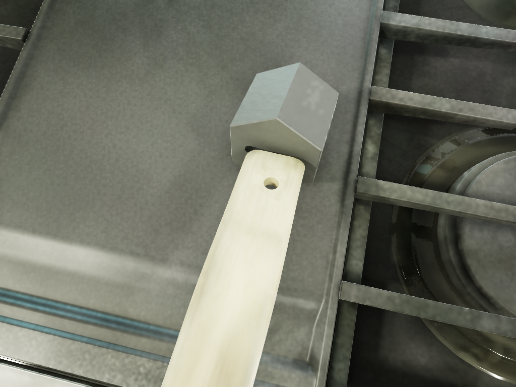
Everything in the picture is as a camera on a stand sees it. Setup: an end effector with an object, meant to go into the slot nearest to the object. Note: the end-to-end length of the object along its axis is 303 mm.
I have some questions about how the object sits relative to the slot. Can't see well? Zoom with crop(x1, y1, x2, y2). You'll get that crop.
crop(90, 67, 410, 387)
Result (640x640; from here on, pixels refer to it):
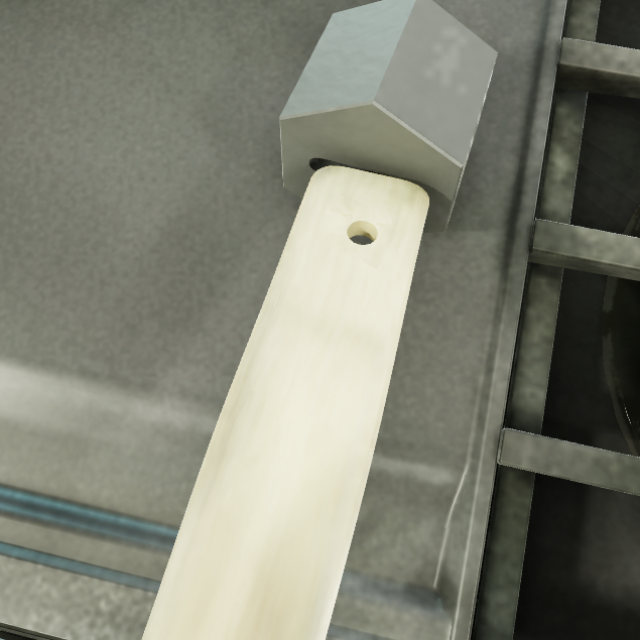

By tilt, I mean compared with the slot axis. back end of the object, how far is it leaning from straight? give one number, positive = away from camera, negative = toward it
-6°

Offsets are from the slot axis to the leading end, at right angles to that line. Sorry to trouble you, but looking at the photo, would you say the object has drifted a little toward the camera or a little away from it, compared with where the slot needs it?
toward

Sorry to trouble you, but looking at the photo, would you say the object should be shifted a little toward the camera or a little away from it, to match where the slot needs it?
away

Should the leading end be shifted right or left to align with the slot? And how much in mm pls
Left, 1.8 mm

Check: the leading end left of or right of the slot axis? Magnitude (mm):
Right, 1.8 mm

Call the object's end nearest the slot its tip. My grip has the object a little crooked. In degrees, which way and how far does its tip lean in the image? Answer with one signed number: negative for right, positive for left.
3°

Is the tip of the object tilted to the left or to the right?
The tip is tilted to the left.

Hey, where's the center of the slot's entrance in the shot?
(365, 178)

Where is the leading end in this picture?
(372, 180)

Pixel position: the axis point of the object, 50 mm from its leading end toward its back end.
(314, 372)

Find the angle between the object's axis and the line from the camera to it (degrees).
45°

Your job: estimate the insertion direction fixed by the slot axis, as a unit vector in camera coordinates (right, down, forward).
[0.31, -0.79, 0.53]

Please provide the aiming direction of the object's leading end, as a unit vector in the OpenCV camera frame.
[0.24, -0.75, 0.62]

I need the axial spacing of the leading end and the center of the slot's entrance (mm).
3.1 mm

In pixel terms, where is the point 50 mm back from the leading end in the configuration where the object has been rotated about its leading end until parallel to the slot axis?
(295, 378)

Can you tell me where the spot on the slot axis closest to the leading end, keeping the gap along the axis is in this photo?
(361, 188)

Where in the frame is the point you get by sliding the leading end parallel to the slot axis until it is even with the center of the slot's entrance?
(376, 170)
